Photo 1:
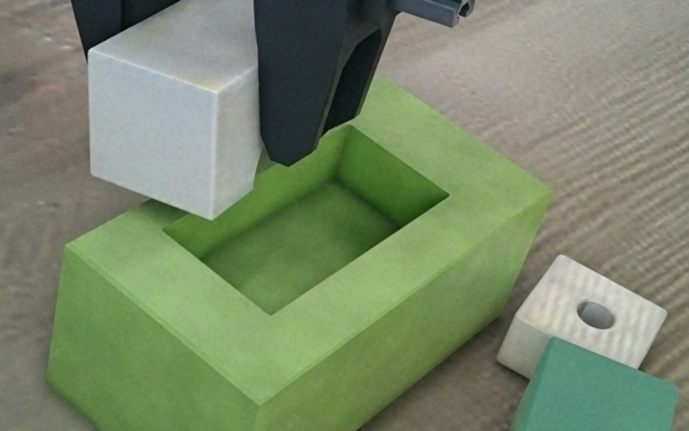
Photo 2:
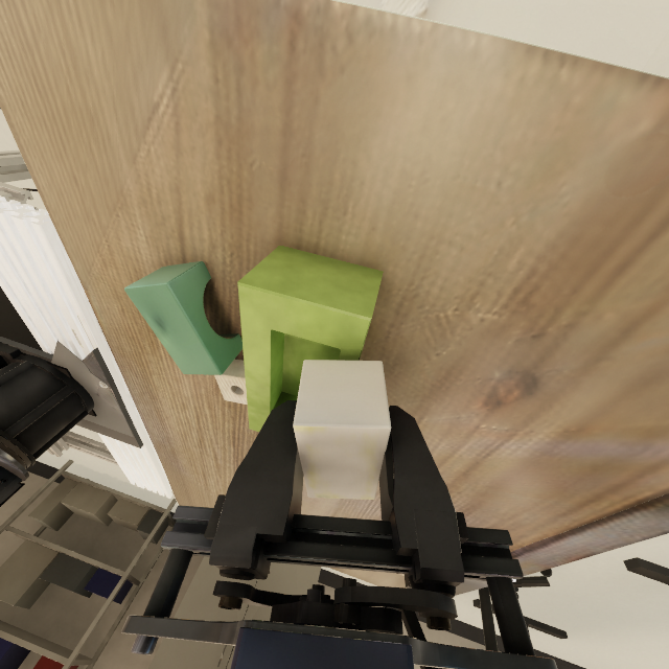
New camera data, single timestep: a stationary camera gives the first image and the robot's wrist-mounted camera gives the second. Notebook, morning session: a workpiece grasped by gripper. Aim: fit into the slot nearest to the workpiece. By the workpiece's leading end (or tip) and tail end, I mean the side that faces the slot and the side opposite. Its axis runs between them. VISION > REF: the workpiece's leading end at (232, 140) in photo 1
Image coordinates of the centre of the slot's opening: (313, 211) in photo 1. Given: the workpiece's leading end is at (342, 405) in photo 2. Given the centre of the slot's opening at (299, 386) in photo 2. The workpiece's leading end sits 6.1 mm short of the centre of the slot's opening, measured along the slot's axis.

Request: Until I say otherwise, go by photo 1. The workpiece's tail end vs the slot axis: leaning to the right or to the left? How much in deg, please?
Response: left, 9 degrees
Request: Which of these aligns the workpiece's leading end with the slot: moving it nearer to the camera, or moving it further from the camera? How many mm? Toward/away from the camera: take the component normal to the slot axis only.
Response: nearer, 9.1 mm
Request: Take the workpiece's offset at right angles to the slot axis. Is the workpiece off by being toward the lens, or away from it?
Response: Away from the lens, 9.1 mm.
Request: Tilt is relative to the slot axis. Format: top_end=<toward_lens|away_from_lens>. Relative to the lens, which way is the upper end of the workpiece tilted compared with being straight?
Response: top_end=away_from_lens
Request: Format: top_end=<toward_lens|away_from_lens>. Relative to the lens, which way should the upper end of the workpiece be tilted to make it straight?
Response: top_end=toward_lens
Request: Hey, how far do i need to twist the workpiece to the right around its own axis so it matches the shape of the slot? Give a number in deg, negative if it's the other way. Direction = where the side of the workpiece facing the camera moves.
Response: -9
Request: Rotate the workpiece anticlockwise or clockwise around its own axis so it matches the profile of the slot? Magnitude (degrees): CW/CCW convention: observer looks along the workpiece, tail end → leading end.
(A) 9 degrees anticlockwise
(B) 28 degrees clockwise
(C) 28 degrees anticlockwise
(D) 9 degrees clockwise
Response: D
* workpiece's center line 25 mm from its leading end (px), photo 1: (237, 35)
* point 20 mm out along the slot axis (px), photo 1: (333, 140)
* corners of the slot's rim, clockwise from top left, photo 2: (270, 329), (340, 349), (322, 430), (269, 414)
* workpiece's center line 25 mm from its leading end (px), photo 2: (341, 460)
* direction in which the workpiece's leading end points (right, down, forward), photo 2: [0.03, -0.66, 0.75]
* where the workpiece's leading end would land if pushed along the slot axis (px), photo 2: (345, 395)
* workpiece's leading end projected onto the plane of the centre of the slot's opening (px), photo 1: (227, 162)
